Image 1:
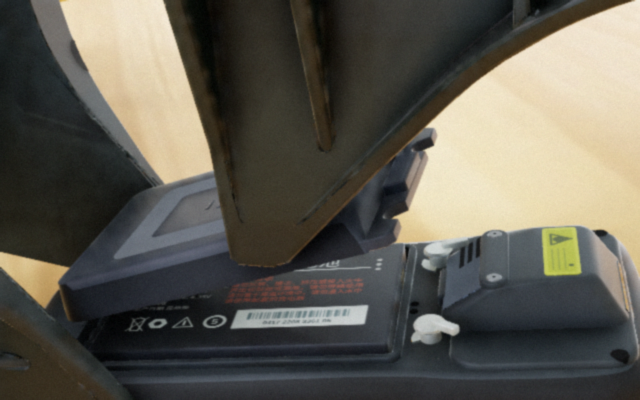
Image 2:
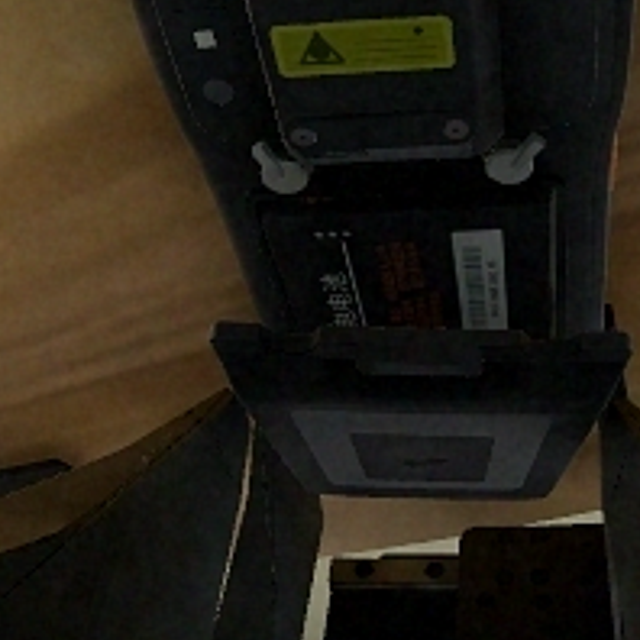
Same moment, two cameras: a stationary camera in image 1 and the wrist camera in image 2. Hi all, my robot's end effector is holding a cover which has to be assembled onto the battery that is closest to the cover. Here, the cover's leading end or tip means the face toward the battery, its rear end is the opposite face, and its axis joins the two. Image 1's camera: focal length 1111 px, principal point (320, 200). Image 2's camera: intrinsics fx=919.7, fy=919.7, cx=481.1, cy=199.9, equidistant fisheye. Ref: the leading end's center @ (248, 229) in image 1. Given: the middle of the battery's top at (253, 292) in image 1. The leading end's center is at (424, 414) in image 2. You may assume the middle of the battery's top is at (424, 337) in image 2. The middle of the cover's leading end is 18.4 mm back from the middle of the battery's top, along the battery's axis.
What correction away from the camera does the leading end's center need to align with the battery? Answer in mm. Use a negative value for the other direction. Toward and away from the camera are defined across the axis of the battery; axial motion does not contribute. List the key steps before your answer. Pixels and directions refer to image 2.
Image 2: leading end at (424, 414), battery at (424, 337)
Image 1: leading end at (248, 229), battery at (253, 292)
Let g be the gap along the axis, d the offset away from image 2's camera, and s the offset to the right in image 2
s ≈ 0.7 mm
In image 2 it looks 14.0 mm out along the axis: 0.83 g + 0.56 d = 14.0
In image 1 it looks 1.7 mm across the axis (right is positive): -0.91 d - 0.41 s = 1.7
Solving: g = 18.3 mm, d = -2.2 mm
Answer: +2.2
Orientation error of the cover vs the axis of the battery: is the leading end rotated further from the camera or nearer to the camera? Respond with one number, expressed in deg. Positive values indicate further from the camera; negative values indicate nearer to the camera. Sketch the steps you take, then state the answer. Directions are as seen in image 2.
Leading end at (424, 414)
10 mm back along its center line: (423, 467)
If it were straight, that would be at (422, 463)
The difference has a component of 5.9 px further from the camera
At about 2.45 px/mm, that's 5.9 / 2.45 = 2.4 mm
Its rear end leans asin(2.4 / 10) = 14° that way, so its leading end points nearer to the camera
Answer: -14
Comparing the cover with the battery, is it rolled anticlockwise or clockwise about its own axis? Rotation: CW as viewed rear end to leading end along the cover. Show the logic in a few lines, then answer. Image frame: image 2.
Across its leading end, its midline runs from (261, 407) to (589, 416)
Matched to the battery, that would run from (265, 412) to (591, 411)
So it's rolled about 6° clockwise
Answer: Clockwise
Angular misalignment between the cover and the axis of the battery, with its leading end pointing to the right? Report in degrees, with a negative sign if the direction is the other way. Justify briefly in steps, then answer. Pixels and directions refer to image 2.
Leading end at (424, 414)
10 mm back along its center line: (423, 467)
If it were straight, that would be at (422, 463)
The difference has a component of 0.8 px to the right
At about 5.66 px/mm, that's 0.8 / 5.66 = 0.1 mm
Its rear end leans asin(0.1 / 10) = 1° that way, so its leading end points to the left
Answer: -1
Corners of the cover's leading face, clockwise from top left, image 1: (140, 216), (439, 133), (395, 246), (43, 331)
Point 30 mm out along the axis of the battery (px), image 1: (232, 185)
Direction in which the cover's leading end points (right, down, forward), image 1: [0.37, 0.87, 0.34]
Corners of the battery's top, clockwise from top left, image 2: (254, 216), (553, 205), (552, 423), (334, 428)
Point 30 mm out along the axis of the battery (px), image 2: (418, 476)
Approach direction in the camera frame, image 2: [0.00, -0.74, 0.68]
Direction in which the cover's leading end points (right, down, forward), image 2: [0.01, -0.88, 0.48]
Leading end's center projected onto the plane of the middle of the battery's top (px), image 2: (428, 330)
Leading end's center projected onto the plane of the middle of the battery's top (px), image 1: (260, 294)
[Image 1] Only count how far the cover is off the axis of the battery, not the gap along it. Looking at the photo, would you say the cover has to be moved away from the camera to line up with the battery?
Yes
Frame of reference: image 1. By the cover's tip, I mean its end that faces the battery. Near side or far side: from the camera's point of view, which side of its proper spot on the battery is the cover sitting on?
Near side
